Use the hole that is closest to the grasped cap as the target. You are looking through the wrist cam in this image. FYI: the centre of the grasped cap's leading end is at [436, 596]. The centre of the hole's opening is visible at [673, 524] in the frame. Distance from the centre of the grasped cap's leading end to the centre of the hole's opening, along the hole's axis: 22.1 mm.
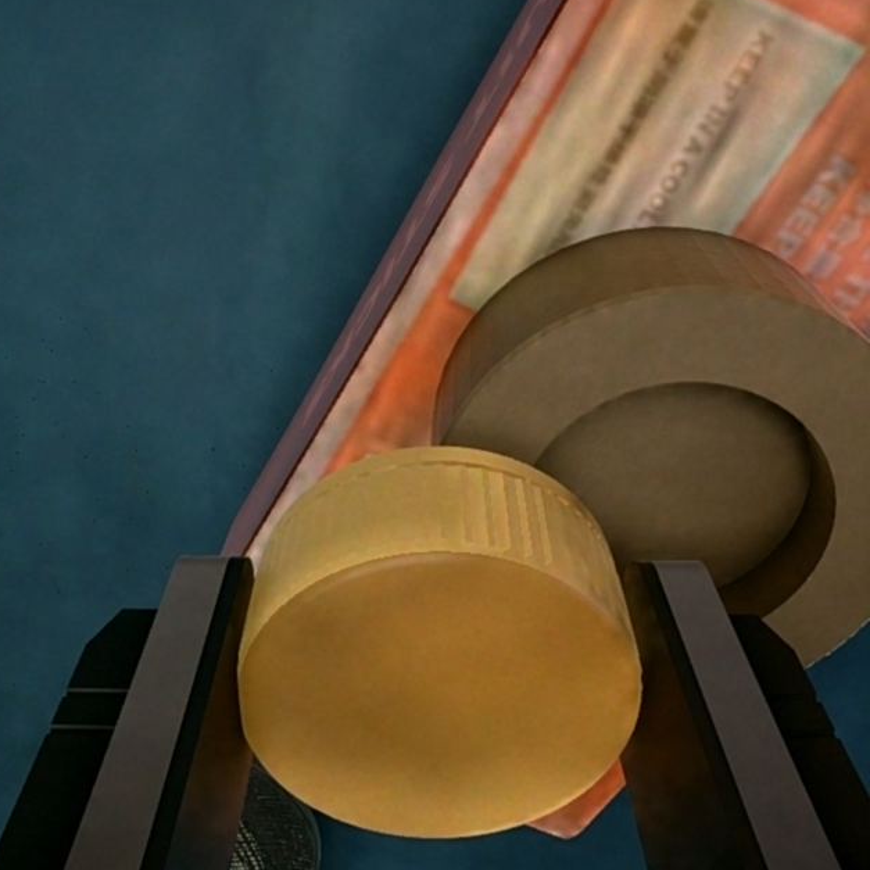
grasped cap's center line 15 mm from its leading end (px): [438, 697]
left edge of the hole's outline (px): [517, 545]
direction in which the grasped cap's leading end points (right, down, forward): [0.00, -0.50, 0.86]
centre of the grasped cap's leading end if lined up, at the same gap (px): [711, 633]
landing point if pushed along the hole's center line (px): [441, 492]
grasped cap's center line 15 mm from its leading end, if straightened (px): [431, 692]
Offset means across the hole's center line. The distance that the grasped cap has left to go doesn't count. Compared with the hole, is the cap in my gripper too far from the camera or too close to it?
It's too close to the camera.
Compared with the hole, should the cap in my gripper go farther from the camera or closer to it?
It should go farther from the camera.
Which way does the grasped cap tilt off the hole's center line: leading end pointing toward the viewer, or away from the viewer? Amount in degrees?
toward, 3°
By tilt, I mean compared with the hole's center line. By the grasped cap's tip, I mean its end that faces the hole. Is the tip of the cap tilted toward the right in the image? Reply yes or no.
no
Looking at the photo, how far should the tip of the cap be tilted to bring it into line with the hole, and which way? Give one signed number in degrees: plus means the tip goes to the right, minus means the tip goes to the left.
2°
